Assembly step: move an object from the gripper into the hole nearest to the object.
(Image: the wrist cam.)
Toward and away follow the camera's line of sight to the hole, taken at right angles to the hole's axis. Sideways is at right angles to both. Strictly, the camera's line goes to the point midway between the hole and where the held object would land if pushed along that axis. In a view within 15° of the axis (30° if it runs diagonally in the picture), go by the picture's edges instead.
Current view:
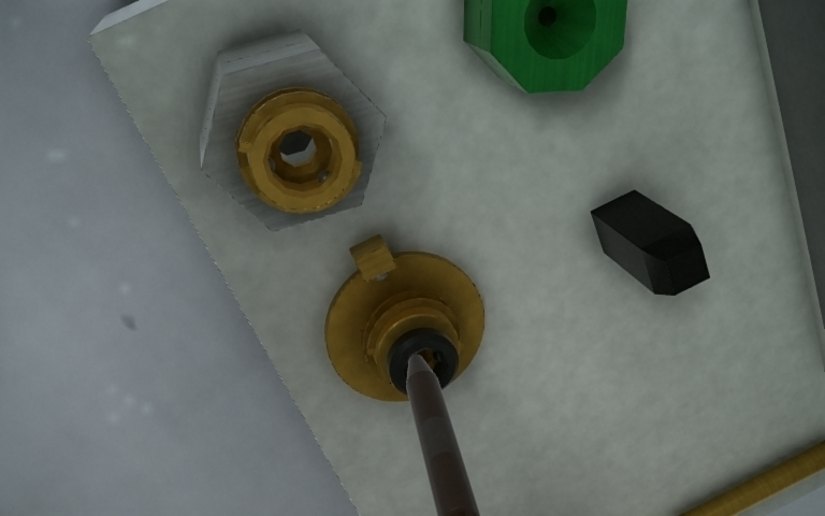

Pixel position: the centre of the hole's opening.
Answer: (425, 368)
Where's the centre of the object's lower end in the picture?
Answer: (415, 359)
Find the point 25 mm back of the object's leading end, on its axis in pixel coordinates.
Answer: (432, 420)
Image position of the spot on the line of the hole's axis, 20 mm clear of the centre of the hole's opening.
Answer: (447, 410)
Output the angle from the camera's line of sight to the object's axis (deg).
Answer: 33 deg
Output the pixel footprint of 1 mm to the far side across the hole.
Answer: 3.4
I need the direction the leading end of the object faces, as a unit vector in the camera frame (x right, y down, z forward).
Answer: [-0.14, -0.42, 0.90]
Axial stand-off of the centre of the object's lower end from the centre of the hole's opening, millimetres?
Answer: 3 mm
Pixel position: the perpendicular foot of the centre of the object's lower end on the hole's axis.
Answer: (428, 373)
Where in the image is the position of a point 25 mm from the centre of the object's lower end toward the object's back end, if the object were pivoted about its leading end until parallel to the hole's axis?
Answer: (443, 414)
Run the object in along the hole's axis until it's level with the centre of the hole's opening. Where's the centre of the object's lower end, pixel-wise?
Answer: (413, 354)
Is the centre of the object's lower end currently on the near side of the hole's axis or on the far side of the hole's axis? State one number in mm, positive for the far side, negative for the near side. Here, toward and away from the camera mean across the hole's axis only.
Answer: -5
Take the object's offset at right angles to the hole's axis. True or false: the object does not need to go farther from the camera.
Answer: False
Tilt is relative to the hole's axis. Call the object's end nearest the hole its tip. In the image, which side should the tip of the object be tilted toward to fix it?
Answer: Left
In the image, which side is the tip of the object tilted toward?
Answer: Right
